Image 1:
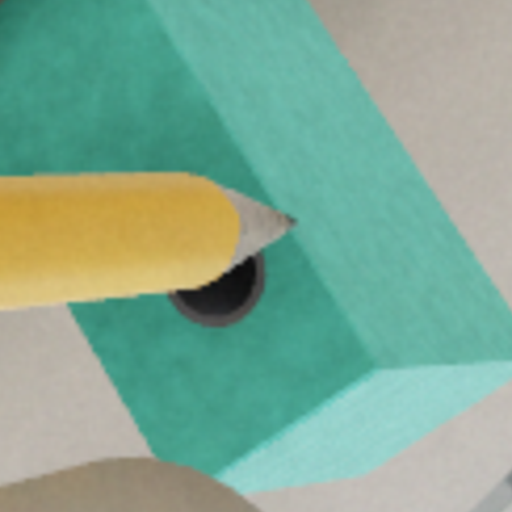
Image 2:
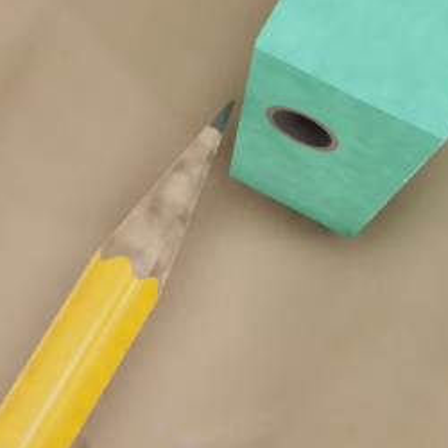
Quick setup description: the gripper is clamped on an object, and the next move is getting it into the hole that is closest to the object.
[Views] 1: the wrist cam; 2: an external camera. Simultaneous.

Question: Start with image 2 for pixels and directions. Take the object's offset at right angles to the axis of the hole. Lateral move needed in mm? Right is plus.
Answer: 7.2 mm
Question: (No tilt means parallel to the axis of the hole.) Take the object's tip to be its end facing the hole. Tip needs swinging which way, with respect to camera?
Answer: Toward the camera.
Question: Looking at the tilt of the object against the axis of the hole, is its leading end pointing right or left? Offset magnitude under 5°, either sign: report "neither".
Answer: neither
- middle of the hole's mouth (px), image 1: [213, 270]
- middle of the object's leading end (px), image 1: [293, 222]
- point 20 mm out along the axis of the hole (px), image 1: [87, 269]
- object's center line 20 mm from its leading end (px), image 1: [185, 230]
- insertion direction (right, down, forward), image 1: [0.56, 0.13, 0.82]
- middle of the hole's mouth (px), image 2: [301, 129]
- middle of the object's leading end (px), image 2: [232, 100]
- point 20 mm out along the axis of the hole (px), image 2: [202, 307]
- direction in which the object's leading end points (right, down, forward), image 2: [0.51, -0.84, 0.20]
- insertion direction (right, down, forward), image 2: [0.50, -0.86, 0.14]
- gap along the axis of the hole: 0.8 mm
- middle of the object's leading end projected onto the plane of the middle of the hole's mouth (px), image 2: [237, 93]
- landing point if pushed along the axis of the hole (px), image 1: [298, 222]
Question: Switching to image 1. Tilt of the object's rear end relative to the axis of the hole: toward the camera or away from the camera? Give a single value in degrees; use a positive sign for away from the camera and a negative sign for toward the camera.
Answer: -3
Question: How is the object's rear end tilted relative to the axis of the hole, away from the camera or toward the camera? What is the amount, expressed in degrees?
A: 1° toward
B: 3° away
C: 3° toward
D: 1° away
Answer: C
